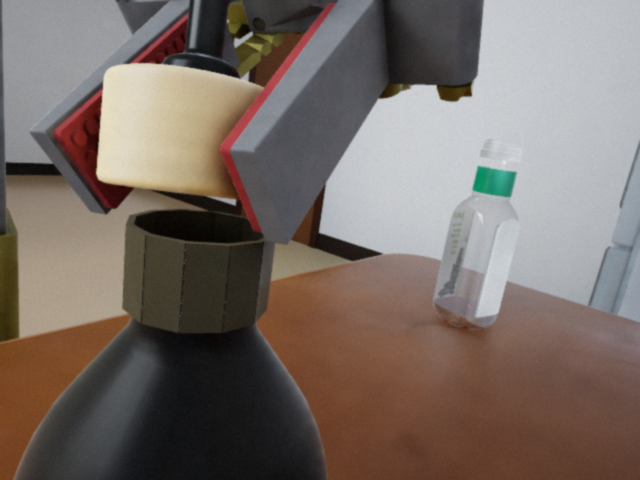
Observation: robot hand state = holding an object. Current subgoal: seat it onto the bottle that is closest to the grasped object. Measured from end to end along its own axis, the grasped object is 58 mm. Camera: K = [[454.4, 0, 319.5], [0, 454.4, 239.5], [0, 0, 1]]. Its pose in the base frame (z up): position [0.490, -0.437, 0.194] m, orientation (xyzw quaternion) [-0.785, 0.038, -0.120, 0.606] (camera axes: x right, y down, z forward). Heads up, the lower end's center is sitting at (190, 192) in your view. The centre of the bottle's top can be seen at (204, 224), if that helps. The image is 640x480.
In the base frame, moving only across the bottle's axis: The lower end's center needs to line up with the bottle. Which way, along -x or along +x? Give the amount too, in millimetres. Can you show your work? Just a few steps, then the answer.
Move right ≈ 3.3 mm, along [1.00, 0.03, 0.00]
Move to the far side ≈ -2.0 mm, along [-0.03, 1.00, 0.00]
x: 3.3 × 1.0 + -2.0 × -0.03 = 3.4 mm
Answer: 3.4 mm +x

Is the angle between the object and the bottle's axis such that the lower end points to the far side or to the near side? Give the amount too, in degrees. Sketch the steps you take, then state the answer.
If it were straight, the object would be seen about 80° from end-on
It's seen about 89° from end-on
Its upper end leans 89 - 80 = 9° to the far side, so its lower end points to the near side
Answer: 9 degrees to the near side

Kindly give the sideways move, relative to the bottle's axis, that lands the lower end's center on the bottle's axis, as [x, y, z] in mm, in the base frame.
[3.4, -1.9, 0.0]

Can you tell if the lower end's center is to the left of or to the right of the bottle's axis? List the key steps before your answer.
Lower end at (190, 192), bottle at (204, 224)
Gap along the axis ≈ 6.5 mm
Pushed straight on, it lands at (188, 221)
Its miss has a component of 15.6 px left
Scale that way ≈ 4.7 px/mm
Offset = 15.6 / 4.7 = 3.3 mm
Answer: Left

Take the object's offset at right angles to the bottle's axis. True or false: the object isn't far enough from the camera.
False

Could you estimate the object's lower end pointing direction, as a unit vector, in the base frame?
[-0.01, -0.15, -0.99]

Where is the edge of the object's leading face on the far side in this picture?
(192, 191)

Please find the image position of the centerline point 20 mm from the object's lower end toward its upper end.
(199, 99)

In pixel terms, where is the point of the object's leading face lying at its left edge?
(97, 181)

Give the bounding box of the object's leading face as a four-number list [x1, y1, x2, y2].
[96, 181, 276, 202]

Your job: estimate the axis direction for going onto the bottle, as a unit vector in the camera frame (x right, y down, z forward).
[-0.14, 0.96, 0.24]
